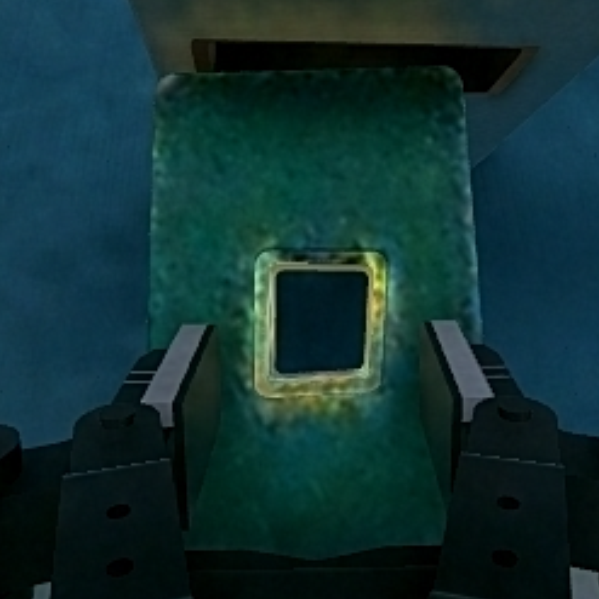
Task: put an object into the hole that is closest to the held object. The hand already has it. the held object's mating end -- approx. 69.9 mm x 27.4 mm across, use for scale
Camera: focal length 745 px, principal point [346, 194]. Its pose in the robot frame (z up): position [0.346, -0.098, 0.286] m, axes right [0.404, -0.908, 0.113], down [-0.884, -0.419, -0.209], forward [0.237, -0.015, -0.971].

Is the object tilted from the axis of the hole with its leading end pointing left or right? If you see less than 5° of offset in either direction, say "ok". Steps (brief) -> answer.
Leading end at [311, 84]
50 mm back along its center line: [316, 293]
If it were straight, that would be at [315, 293]
The difference has a component of 1.0 px right
At about 4.37 px/mm, that's 1.0 / 4.37 = 0.2 mm
Its tail end leans asin(0.2 / 50) = 0° that way
Final answer: ok
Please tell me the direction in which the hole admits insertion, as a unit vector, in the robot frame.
[0.90, 0.43, 0.00]
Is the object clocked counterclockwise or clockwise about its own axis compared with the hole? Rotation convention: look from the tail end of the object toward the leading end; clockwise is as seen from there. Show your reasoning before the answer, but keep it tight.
Across its leading end, its midline runs from [173, 87] to [447, 81]
Matched to the hole, that would run from [171, 84] to [445, 85]
So it's rolled about 5° counterclockwise
Final answer: Counterclockwise
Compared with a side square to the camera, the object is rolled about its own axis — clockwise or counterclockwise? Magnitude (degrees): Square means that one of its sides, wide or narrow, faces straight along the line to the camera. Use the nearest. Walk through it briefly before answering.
Across its leading end, its midline runs from [173, 87] to [447, 81]
Square to the camera, that would run from [173, 87] to [447, 82]
So it's rolled about 1° counterclockwise
Final answer: Counterclockwise, 1°
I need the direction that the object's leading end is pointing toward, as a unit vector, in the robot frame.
[0.90, 0.44, 0.05]
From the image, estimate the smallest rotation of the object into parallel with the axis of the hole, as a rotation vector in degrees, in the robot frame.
[-1, 3, -1]
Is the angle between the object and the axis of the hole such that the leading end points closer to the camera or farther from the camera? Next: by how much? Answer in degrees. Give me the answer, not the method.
Closer, 3°
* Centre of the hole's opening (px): [361, 70]
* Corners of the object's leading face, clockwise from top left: [161, 69], [457, 62], [439, 97], [184, 103]
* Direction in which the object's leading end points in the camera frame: [-0.03, -0.99, 0.16]
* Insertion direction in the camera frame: [-0.03, -0.98, 0.21]
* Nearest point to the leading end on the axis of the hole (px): [361, 86]
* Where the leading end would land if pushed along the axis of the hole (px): [311, 68]
